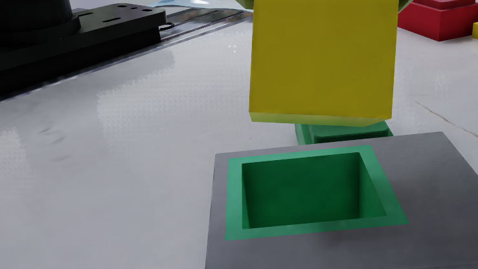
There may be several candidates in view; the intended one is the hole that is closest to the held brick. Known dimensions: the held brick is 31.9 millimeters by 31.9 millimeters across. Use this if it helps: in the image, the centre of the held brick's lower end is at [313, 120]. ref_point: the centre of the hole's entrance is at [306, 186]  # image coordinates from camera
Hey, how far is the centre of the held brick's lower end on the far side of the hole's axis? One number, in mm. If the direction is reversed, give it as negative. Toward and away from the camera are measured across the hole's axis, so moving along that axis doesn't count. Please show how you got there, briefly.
Leading end at [313, 120], hole at [306, 186]
Gap along the axis ≈ 20.3 mm
Pushed straight in, it lands at [316, 189]
Its miss has a component of 3.4 px closer to the camera
Scale that way ≈ 1.85 px/mm
Offset = 3.4 / 1.85 = 1.8 mm
Answer: -1.8

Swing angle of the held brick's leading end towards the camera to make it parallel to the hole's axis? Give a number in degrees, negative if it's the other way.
-27

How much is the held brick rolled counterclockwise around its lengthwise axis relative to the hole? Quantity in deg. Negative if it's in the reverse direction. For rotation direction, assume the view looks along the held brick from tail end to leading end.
-2

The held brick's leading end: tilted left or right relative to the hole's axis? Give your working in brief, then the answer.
Leading end at [313, 120]
20 mm back along its center line: [317, 40]
If it were straight, that would be at [309, 41]
The difference has a component of 8.6 px right
At about 4.17 px/mm, that's 8.6 / 4.17 = 2.1 mm
Its tail end leans asin(2.1 / 20) = 6° that way, so its leading end points left
Answer: left

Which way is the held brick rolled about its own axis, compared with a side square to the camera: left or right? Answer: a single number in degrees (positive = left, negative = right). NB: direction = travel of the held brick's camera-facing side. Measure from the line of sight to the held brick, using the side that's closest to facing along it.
-5

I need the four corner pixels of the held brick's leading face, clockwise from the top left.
[248, 112], [392, 118], [364, 127], [251, 121]

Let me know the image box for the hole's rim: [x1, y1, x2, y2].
[241, 152, 387, 229]

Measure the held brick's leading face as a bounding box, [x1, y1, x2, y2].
[248, 112, 392, 127]

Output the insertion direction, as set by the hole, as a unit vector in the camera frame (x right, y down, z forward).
[0.10, 0.86, 0.49]
